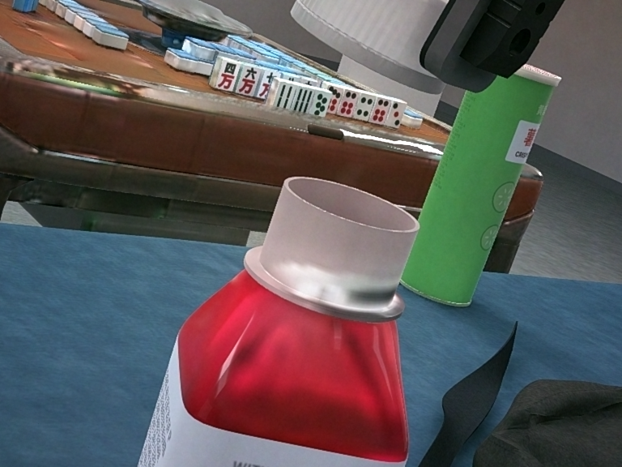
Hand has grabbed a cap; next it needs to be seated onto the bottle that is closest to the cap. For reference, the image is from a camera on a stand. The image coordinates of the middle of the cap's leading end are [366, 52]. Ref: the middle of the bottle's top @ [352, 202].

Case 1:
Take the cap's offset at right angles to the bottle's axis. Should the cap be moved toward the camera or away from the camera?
toward the camera
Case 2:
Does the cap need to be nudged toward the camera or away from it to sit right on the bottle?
Toward it
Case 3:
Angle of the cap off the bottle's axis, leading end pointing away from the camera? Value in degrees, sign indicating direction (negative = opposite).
4
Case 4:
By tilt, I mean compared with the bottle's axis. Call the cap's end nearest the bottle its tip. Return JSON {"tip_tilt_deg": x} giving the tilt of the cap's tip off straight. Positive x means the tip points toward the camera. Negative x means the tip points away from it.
{"tip_tilt_deg": -4}
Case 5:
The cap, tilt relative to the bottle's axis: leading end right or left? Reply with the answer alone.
Left
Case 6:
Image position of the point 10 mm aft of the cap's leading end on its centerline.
[386, 14]
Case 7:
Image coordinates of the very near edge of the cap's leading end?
[359, 64]
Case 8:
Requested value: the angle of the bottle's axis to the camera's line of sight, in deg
78
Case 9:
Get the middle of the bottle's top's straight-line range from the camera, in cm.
25.2 cm
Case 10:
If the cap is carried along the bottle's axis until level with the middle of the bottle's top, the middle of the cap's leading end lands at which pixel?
[321, 185]
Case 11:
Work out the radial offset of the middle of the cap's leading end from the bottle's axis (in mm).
10.9
